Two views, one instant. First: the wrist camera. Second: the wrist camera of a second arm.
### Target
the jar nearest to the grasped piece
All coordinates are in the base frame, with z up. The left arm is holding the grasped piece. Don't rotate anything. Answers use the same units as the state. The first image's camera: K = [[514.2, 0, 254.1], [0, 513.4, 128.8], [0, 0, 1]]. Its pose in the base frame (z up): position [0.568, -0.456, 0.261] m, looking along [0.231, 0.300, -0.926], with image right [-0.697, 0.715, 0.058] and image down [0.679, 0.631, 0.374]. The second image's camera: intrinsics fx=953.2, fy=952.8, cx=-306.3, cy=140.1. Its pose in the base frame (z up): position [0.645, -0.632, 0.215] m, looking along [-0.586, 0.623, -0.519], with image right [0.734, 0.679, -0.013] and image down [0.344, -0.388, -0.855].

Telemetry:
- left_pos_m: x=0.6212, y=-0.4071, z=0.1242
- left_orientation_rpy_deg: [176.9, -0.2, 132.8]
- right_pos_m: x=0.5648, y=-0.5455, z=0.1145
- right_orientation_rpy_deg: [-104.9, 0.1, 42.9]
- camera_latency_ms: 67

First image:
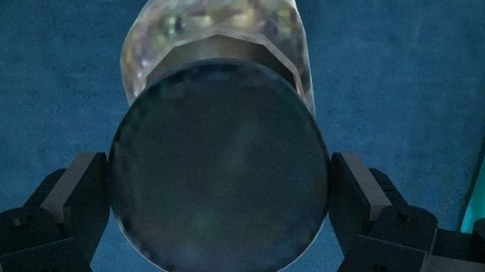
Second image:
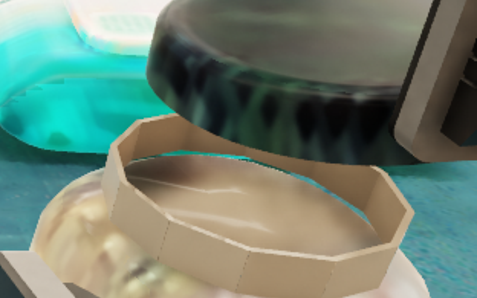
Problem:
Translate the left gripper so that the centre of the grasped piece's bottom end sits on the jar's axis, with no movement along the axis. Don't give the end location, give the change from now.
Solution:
x=-0.0046, y=-0.0049, z=0.0000
